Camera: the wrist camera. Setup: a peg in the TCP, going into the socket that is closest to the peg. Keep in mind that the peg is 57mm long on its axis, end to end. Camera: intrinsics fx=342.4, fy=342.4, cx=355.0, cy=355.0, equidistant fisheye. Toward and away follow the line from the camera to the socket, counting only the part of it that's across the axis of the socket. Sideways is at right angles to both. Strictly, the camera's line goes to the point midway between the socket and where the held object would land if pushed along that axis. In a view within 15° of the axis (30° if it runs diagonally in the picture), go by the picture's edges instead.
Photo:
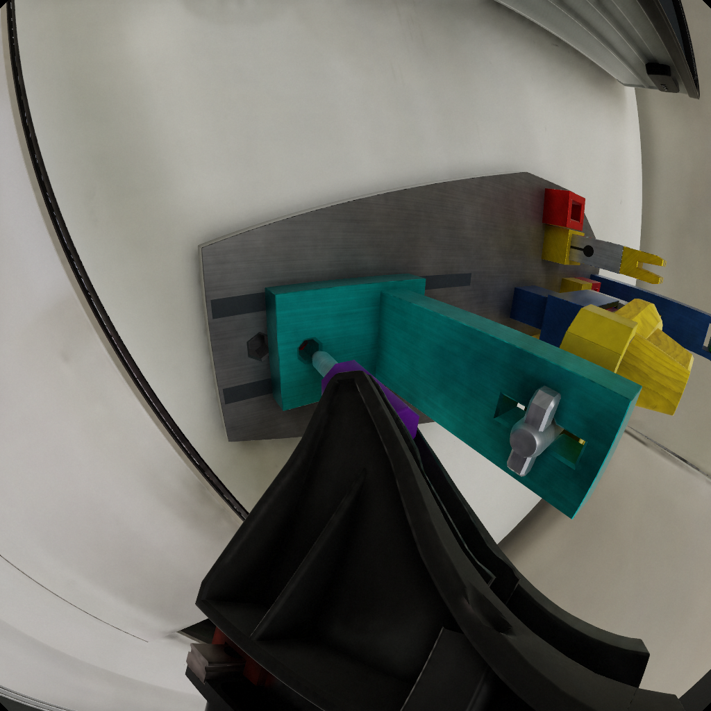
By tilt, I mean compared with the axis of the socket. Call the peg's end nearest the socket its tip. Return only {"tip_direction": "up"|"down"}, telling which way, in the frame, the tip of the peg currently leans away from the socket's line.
{"tip_direction": "up"}
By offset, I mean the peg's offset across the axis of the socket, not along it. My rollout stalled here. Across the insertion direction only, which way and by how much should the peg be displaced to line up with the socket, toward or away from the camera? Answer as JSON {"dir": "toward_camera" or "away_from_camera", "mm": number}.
{"dir": "toward_camera", "mm": 3.3}
